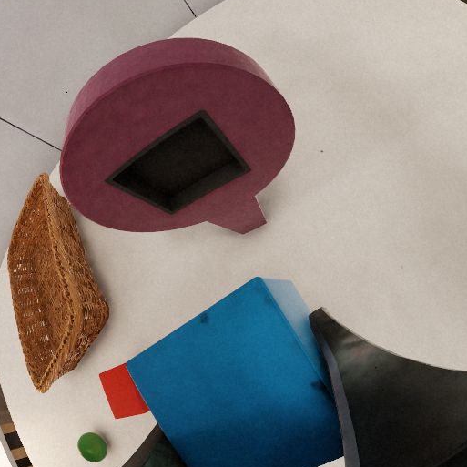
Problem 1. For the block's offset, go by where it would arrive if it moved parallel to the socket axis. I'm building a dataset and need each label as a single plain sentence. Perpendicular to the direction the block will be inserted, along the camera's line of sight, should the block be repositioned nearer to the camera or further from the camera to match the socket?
It should be repositioned further from the camera.

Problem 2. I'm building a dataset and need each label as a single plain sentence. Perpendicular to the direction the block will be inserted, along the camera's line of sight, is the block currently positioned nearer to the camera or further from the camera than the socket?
It is positioned nearer to the camera.

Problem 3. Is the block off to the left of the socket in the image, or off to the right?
It's off to the left.

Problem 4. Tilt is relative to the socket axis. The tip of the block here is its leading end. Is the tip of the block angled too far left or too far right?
Too far left

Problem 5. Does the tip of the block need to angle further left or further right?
Further right
